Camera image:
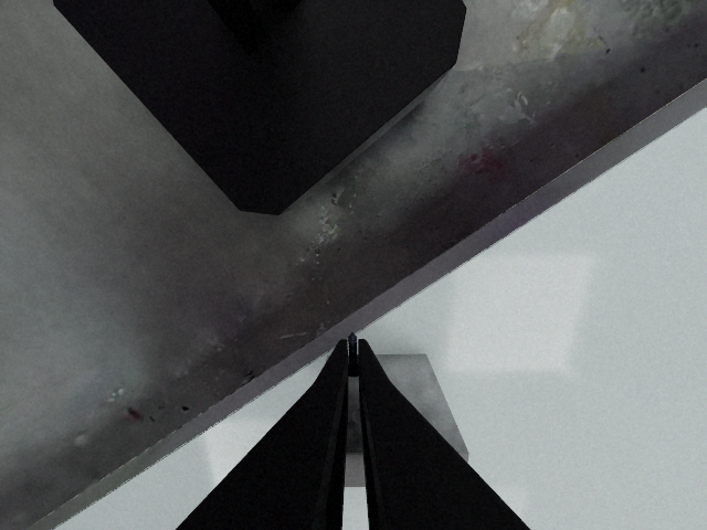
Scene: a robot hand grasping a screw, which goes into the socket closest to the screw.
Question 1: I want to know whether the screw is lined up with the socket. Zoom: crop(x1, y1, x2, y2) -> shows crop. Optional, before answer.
crop(280, 280, 450, 450)
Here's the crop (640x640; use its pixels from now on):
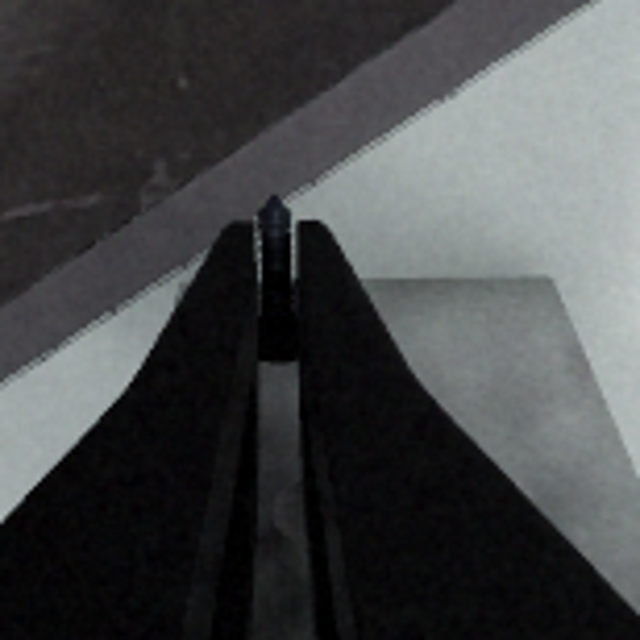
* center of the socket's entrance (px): [308, 510]
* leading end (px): [278, 339]
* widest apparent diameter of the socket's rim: 74 px
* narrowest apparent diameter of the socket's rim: 61 px
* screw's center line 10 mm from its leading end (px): [276, 264]
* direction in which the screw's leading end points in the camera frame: [0.02, 0.93, 0.36]
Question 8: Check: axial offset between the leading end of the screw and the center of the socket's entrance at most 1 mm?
no
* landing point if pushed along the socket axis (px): [281, 484]
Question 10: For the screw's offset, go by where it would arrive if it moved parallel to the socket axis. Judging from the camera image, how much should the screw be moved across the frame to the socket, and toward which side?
3 mm toward the right
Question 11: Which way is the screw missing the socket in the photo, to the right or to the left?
It's missing it to the left.
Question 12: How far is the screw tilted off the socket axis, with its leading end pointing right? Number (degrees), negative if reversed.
0
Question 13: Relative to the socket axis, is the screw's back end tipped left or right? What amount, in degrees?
0 degrees
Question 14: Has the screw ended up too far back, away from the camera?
Yes
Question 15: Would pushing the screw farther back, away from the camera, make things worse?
Yes
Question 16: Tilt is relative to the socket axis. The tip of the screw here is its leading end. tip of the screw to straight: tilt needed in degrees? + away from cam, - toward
-4°
